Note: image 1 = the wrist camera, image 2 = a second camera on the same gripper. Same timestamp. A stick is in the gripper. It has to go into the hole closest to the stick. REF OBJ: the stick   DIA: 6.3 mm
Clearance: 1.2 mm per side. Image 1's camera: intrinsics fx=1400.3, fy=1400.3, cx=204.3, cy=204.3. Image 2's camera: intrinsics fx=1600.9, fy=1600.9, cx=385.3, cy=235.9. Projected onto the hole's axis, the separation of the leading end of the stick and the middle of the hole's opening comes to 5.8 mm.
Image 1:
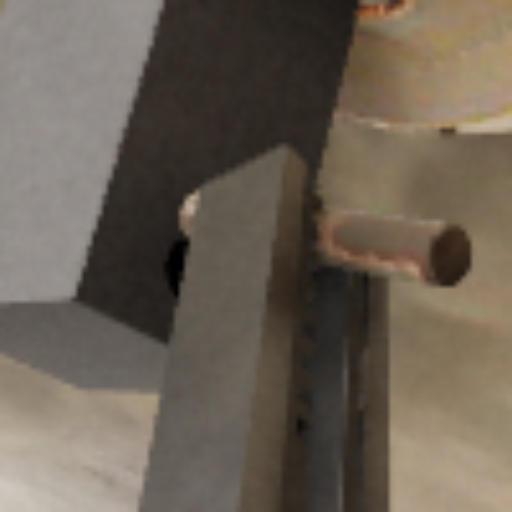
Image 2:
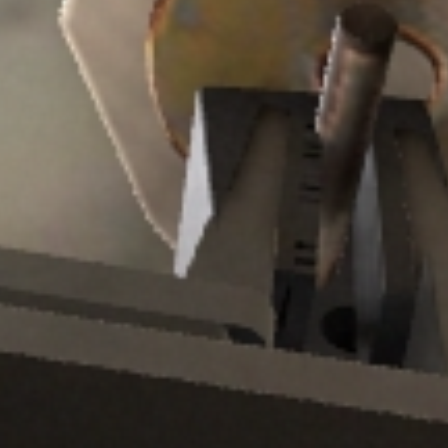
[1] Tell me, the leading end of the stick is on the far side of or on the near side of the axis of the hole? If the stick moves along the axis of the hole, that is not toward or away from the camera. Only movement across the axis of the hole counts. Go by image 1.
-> near side
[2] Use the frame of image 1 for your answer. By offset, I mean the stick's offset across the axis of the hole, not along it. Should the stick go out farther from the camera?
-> Yes
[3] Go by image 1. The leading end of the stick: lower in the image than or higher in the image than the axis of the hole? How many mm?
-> 6.7 mm higher
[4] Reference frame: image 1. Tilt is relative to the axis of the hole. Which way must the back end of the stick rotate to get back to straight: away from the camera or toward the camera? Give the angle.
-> Away from the camera, 7°
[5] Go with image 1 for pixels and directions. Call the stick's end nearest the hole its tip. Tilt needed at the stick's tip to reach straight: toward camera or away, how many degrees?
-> Toward, 7°
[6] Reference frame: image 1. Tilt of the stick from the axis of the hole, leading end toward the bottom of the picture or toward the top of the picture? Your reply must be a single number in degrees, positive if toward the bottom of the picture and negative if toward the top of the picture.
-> -9
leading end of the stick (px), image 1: [199, 216]
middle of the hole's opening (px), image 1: [190, 270]
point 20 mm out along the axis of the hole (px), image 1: [303, 262]
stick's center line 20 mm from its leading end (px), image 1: [302, 232]
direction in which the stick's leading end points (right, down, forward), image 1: [-0.58, -0.08, 0.81]
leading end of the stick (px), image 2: [312, 268]
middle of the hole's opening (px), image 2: [354, 329]
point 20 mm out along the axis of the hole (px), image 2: [383, 207]
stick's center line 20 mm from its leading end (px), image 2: [335, 165]
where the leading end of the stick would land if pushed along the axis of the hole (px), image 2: [305, 302]
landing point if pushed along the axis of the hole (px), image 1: [168, 220]
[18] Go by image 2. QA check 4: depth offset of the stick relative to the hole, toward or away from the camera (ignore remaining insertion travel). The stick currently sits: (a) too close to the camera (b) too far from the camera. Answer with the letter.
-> b
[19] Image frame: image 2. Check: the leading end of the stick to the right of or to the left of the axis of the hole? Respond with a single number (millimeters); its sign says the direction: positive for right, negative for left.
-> -6.7
